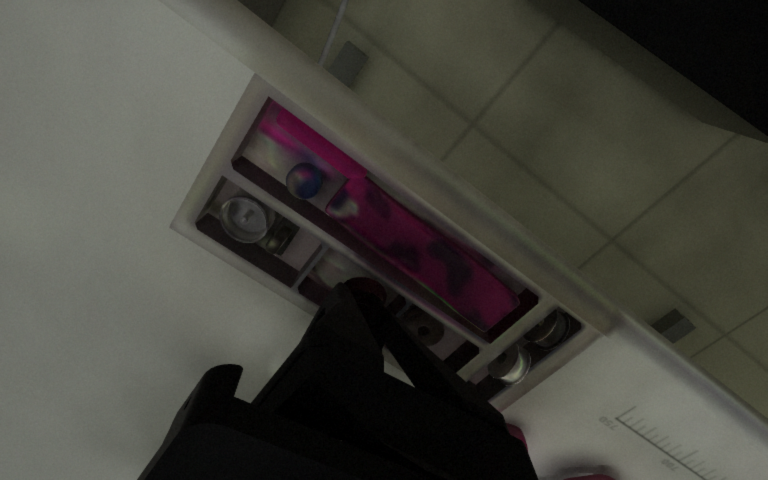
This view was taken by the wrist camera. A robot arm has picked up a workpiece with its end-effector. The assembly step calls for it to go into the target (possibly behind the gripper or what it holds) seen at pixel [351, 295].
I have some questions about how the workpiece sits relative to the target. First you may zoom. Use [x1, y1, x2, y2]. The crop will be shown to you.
[230, 170, 460, 400]
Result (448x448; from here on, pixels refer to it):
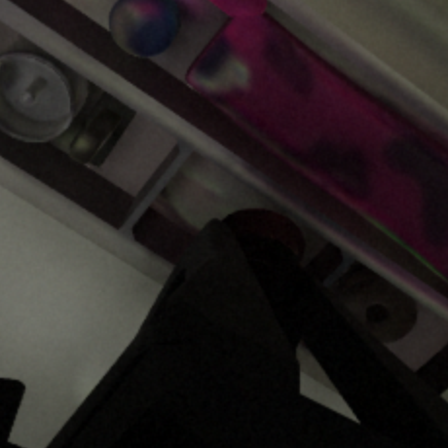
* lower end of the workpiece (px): (259, 241)
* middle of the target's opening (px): (237, 244)
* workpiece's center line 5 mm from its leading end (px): (257, 257)
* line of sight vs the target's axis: 36°
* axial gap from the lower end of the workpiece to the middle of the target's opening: 5.3 mm
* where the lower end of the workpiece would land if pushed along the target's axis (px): (262, 228)
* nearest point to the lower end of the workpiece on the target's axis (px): (234, 258)
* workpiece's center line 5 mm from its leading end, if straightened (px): (257, 254)
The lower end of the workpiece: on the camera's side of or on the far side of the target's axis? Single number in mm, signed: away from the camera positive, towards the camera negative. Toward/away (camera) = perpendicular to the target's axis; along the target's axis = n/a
-5.9
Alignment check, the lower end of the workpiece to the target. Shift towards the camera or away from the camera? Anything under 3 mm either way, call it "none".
away
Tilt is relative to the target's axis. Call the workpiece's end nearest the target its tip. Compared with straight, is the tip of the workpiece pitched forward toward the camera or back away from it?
The tip is pitched forward toward the camera.
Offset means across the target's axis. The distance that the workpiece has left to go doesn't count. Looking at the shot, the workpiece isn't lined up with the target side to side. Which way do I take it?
Left
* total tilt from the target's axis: 11°
